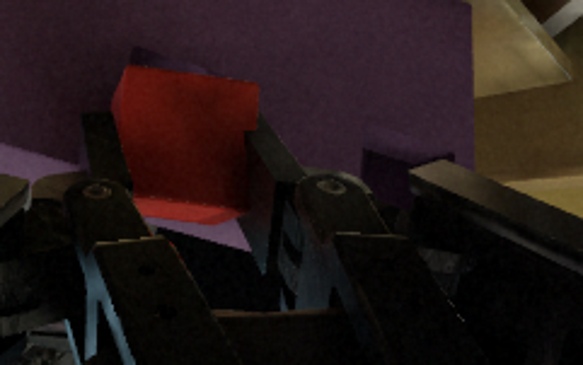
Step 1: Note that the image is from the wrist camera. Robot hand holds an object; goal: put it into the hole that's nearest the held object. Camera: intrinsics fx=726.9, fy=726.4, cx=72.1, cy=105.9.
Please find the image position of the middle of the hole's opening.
(177, 112)
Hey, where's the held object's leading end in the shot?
(163, 161)
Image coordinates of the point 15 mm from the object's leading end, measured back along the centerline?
(175, 149)
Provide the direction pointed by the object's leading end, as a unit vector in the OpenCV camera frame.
[-0.06, 0.26, 0.96]
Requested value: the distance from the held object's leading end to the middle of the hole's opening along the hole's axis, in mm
6.6 mm
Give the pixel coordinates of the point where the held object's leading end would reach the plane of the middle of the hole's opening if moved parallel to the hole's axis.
(153, 167)
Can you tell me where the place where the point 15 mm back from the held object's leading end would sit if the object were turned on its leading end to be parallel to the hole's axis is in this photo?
(188, 144)
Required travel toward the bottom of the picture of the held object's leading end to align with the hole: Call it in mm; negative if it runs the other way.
-16.0
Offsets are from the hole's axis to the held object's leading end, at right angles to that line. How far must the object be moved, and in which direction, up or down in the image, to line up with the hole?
16.0 mm up
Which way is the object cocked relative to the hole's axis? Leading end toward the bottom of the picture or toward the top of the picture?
up
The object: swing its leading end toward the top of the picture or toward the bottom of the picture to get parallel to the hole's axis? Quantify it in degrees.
down, 5 degrees
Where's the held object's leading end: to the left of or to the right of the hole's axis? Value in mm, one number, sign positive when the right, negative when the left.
-7.8
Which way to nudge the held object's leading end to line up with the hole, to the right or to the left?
right
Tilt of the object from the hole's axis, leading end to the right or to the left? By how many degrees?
right, 13 degrees
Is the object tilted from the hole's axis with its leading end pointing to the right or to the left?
right
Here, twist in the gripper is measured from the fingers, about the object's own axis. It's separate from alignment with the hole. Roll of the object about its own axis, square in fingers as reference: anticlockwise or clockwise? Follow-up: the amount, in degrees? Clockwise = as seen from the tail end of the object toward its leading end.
clockwise, 9 degrees
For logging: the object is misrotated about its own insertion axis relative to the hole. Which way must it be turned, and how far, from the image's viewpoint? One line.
clockwise 5 degrees
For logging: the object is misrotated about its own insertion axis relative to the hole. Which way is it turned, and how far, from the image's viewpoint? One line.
counterclockwise 5 degrees
